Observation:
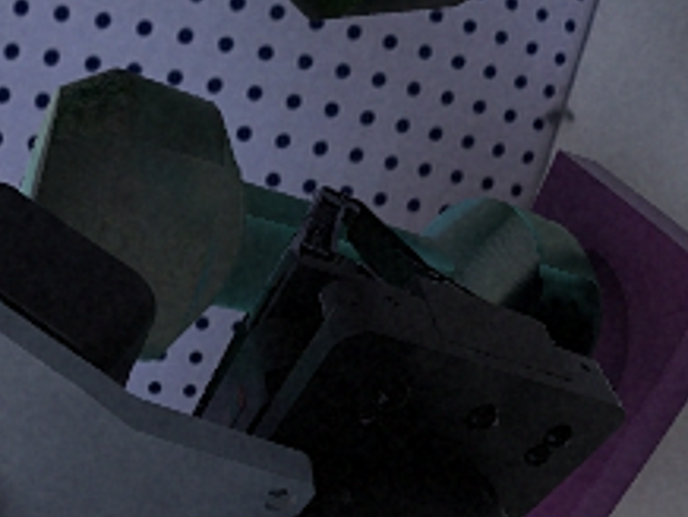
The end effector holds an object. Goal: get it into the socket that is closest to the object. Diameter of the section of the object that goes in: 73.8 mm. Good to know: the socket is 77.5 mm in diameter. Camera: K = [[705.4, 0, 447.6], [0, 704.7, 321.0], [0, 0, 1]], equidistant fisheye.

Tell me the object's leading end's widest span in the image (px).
169
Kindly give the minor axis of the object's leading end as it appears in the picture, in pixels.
123
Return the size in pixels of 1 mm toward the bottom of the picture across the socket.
2.5
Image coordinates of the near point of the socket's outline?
(628, 348)
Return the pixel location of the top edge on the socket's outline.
(569, 242)
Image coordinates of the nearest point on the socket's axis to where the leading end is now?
(533, 337)
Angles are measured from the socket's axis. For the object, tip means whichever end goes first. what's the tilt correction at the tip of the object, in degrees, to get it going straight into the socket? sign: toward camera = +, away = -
+9°
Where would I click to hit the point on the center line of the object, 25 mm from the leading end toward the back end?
(490, 309)
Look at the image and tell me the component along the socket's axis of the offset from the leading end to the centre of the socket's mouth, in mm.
12.9
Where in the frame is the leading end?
(536, 320)
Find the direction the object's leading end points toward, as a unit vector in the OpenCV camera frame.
[0.75, 0.17, 0.64]
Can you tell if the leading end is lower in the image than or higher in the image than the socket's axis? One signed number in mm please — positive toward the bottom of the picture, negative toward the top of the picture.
-6.4
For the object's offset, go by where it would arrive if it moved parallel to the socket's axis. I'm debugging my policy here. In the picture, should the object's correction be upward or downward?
Downward
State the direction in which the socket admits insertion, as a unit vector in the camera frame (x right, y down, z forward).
[0.85, 0.10, 0.52]
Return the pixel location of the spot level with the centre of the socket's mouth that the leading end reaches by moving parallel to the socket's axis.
(561, 323)
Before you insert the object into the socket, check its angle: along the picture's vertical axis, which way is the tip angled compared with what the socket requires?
Down
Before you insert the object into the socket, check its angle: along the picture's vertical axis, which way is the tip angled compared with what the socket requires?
Down
